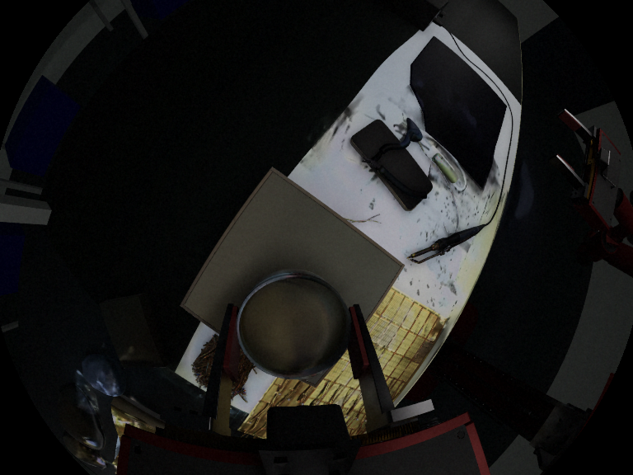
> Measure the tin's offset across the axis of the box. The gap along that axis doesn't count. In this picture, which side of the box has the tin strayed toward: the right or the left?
It has strayed toward the left.

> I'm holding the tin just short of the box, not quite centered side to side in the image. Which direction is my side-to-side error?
Leftward.

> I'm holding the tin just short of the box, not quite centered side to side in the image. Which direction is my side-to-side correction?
Rightward.

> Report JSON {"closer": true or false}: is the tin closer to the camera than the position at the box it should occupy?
{"closer": false}

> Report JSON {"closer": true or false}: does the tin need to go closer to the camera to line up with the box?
{"closer": true}

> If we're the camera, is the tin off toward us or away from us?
away from us
